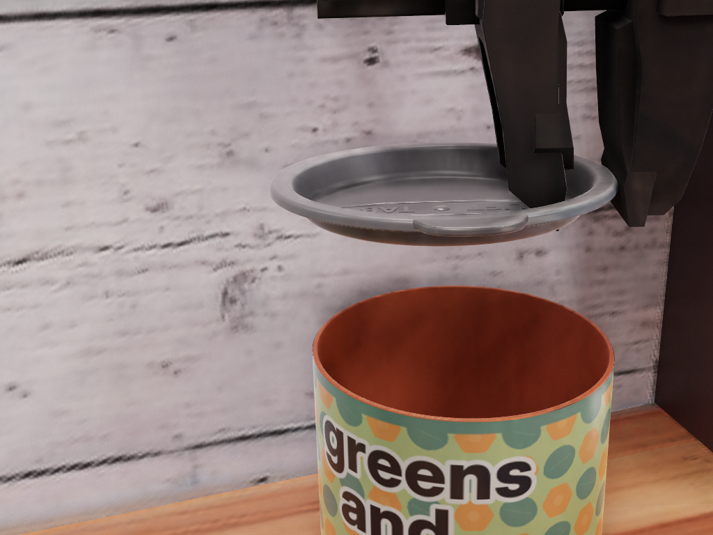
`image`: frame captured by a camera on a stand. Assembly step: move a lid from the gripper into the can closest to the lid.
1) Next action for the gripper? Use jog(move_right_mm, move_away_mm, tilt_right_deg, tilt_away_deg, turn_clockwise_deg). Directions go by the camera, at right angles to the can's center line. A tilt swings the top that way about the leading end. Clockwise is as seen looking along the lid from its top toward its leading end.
jog(4.6, 8.8, 1, -5, 0)

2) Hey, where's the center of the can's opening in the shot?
[461, 344]

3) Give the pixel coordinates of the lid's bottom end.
[441, 210]

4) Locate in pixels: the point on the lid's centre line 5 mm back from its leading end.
[441, 185]

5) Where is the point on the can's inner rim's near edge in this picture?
[461, 418]

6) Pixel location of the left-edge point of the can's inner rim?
[317, 340]

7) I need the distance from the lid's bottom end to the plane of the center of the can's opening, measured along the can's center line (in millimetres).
33.0 mm

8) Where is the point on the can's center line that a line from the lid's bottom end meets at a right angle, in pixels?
[465, 196]

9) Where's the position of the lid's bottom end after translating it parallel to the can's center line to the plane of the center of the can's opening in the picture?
[439, 363]

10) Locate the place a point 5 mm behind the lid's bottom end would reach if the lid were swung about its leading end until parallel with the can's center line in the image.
[442, 186]

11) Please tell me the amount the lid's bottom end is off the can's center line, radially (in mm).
9.9 mm
